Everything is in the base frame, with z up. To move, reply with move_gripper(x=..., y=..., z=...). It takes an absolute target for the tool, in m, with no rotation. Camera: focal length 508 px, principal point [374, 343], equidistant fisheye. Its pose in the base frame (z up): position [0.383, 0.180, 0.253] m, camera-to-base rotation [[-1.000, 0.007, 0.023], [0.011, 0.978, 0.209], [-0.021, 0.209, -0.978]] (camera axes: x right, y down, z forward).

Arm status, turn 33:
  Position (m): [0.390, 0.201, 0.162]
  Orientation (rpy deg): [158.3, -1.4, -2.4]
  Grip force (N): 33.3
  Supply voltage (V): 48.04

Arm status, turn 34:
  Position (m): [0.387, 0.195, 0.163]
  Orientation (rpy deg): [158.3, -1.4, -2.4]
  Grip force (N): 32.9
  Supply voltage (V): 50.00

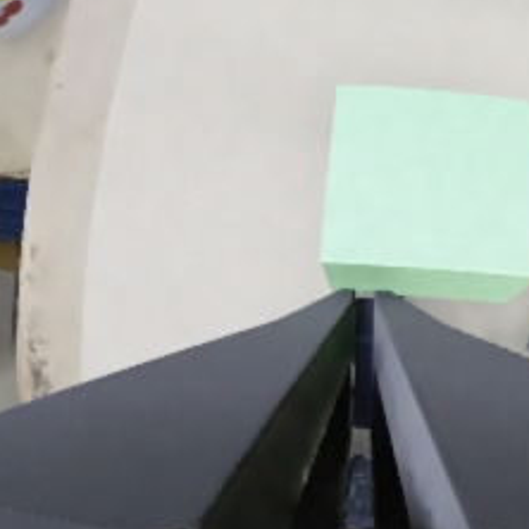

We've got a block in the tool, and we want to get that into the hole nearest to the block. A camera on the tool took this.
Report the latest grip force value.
32.9 N
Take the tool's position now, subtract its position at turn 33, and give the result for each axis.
[-0.003, -0.006, 0.001]
